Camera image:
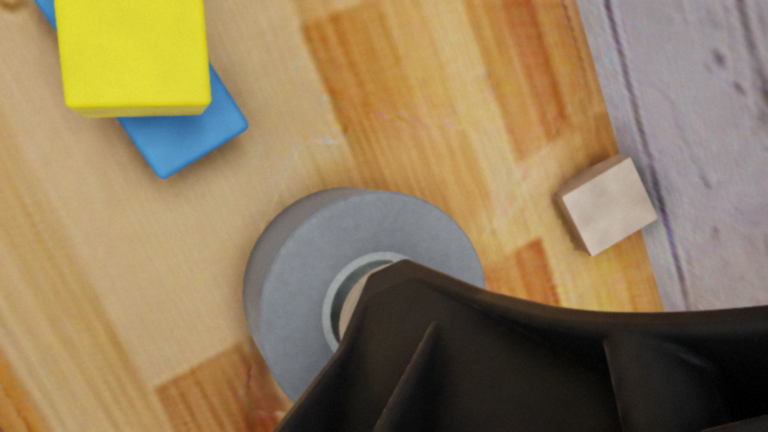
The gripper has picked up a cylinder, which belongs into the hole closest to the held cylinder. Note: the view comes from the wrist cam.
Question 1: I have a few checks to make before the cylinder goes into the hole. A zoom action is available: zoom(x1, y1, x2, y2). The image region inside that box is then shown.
zoom(250, 150, 480, 380)
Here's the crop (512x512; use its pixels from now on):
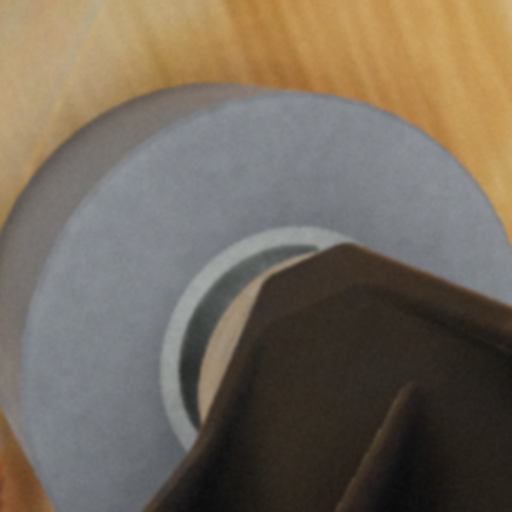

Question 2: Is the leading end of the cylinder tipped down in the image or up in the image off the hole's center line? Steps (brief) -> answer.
Leading end at [313, 375]
10 mm back along its center line: [356, 401]
If it were straight, that would be at [345, 396]
The difference has a component of 6.5 px down in the image
At about 8.65 px/mm, that's 6.5 / 8.65 = 0.8 mm
Its rear end leans asin(0.8 / 10) = 5° that way, so its leading end points up in the image
Final answer: up

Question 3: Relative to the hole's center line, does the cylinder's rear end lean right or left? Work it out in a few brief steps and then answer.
Leading end at [313, 375]
10 mm back along its center line: [356, 401]
If it were straight, that would be at [345, 396]
The difference has a component of 11.6 px right
At about 8.19 px/mm, that's 11.6 / 8.19 = 1.4 mm
Its rear end leans asin(1.4 / 10) = 8° that way, so its leading end points left
Final answer: right

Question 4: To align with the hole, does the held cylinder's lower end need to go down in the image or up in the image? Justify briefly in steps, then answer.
Leading end at [313, 375], hole at [292, 361]
Gap along the axis ≈ 21.0 mm
Pushed straight in, it lands at [257, 337]
Its miss has a component of 26.8 px up in the image
Scale that way ≈ 7.25 px/mm
Offset = 26.8 / 7.25 = 3.7 mm
Final answer: down

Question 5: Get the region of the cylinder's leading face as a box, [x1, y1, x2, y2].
[197, 251, 420, 497]

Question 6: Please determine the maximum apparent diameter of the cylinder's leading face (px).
257 px

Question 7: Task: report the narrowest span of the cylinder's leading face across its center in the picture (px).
210 px

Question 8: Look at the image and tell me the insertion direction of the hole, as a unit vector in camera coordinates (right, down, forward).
[-0.35, -0.08, 0.93]

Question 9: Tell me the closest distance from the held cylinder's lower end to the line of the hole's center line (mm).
6.3 mm
